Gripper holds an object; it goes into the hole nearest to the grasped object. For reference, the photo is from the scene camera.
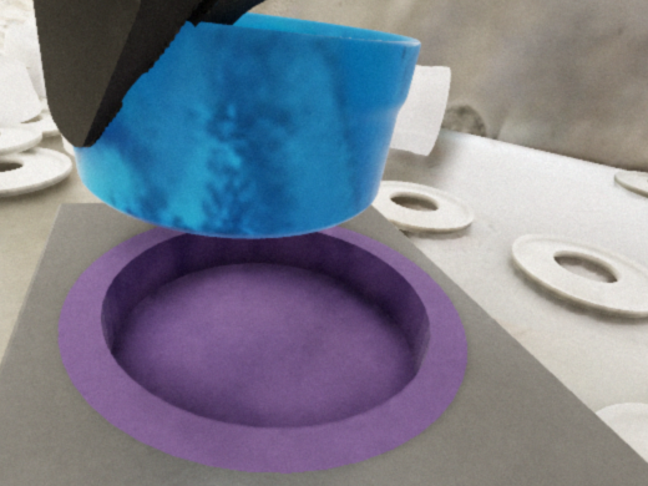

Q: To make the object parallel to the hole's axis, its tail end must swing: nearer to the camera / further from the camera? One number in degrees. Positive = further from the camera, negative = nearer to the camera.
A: 0
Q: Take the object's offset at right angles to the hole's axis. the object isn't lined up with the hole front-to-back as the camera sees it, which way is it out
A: back, away from the camera
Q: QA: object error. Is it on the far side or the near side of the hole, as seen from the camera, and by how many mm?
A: Far side, 15.4 mm
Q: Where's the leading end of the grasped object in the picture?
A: (235, 177)
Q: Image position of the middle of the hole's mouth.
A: (271, 294)
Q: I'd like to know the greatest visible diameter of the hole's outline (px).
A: 330
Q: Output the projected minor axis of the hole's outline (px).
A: 201
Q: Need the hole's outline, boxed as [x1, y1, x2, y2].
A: [100, 224, 429, 428]
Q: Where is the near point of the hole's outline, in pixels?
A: (273, 428)
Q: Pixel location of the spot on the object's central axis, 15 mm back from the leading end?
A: (238, 99)
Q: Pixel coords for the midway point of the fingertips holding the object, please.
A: (72, 145)
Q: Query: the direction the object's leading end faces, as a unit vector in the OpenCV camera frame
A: [-0.11, 0.85, 0.52]
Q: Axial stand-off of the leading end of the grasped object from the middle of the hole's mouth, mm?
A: 17.5 mm
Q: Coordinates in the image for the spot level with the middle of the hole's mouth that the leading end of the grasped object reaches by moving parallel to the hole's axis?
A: (233, 252)
